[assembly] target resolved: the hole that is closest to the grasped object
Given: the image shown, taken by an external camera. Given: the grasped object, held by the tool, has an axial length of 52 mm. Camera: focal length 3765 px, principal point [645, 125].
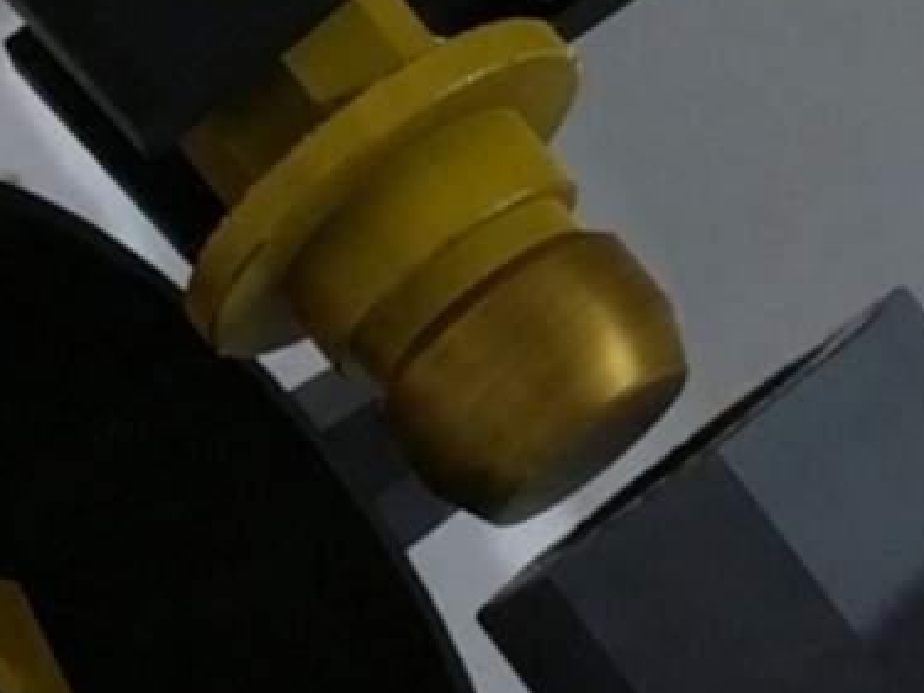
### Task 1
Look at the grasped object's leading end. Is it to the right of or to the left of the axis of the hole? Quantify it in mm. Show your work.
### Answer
Leading end at [594, 449], hole at [689, 448]
Gap along the axis ≈ 3.1 mm
Pushed straight in, it lands at [625, 491]
Its miss has a component of 76.7 px to the left
Scale that way ≈ 17.2 px/mm
Offset = 76.7 / 17.2 = 4.5 mm
So: 4.5 mm left
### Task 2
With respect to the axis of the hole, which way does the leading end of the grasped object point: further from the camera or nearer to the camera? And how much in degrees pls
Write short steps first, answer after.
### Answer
If it were straight, the grasped object would be seen about 88° from end-on
It's seen about 102° from end-on
Its tail end leans 102 - 88 = 14° further from the camera, so its leading end points nearer to the camera
So: 14° nearer
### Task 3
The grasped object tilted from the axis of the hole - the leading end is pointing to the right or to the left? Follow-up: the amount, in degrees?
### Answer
2° right
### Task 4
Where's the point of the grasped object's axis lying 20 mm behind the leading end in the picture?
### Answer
[390, 196]
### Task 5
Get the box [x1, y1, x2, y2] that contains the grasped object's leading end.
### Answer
[486, 361, 699, 536]
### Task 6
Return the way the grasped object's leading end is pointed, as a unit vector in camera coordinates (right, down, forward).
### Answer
[0.62, 0.74, -0.26]
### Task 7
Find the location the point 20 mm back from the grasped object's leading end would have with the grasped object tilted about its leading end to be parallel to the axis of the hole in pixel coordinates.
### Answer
[389, 179]
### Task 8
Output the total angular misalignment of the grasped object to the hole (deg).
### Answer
13
